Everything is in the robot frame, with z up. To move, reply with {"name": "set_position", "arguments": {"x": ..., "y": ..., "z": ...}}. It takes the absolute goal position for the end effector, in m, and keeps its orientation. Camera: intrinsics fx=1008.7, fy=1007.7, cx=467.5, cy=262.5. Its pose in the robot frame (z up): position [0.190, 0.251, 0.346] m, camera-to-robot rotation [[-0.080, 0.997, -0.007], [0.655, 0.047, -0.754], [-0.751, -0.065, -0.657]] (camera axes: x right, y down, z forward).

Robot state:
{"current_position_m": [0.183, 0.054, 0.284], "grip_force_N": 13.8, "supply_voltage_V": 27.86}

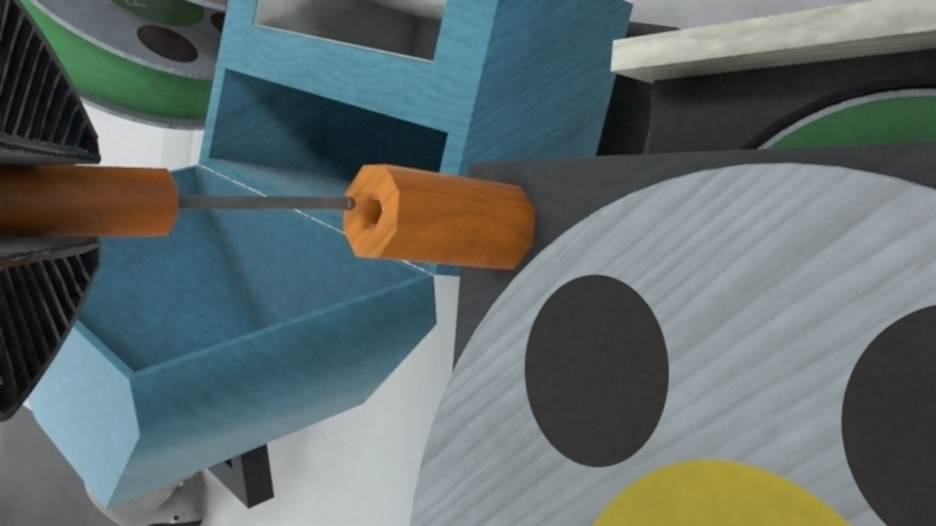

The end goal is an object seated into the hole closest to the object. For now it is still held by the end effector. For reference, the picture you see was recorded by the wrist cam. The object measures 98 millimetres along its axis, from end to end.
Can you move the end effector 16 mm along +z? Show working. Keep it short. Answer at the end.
Now at [0.183, 0.054, 0.284]
Move by [0.000, 0.000, 0.016]
x: 0.183 + 0.000 = 0.183
y: 0.054 + 0.000 = 0.054
z: 0.284 + 0.016 = 0.300
=> {"name": "set_position", "arguments": {"x": 0.183, "y": 0.054, "z": 0.300}}

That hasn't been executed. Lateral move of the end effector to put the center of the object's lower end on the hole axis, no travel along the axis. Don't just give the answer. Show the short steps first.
Now at [0.183, 0.054, 0.284]
Move by [0.002, 0.005, 0.000]
x: 0.183 + 0.002 = 0.185
y: 0.054 + 0.005 = 0.059
z: 0.284 + 0.000 = 0.284
=> {"name": "set_position", "arguments": {"x": 0.185, "y": 0.059, "z": 0.284}}
